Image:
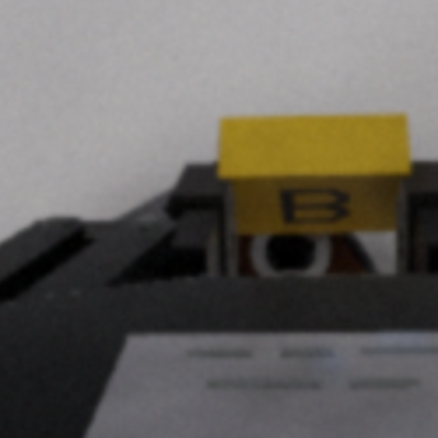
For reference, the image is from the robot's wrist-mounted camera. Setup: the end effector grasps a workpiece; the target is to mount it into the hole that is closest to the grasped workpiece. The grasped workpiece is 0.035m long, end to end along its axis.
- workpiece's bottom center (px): (316, 229)
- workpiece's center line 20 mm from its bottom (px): (315, 185)
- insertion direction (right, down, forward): [0.00, 0.51, 0.86]
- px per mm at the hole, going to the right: 5.7
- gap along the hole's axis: 9.3 mm
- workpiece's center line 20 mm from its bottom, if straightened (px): (317, 180)
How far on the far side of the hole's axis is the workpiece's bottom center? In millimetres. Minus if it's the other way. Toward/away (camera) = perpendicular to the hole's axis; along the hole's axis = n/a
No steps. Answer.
0.3
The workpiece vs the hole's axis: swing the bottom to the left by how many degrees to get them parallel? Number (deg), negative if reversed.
1
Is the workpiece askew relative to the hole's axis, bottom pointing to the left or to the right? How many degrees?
right, 1°
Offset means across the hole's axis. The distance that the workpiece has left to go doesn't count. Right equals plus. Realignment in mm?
-4.4 mm
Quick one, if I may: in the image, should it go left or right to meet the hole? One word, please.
left
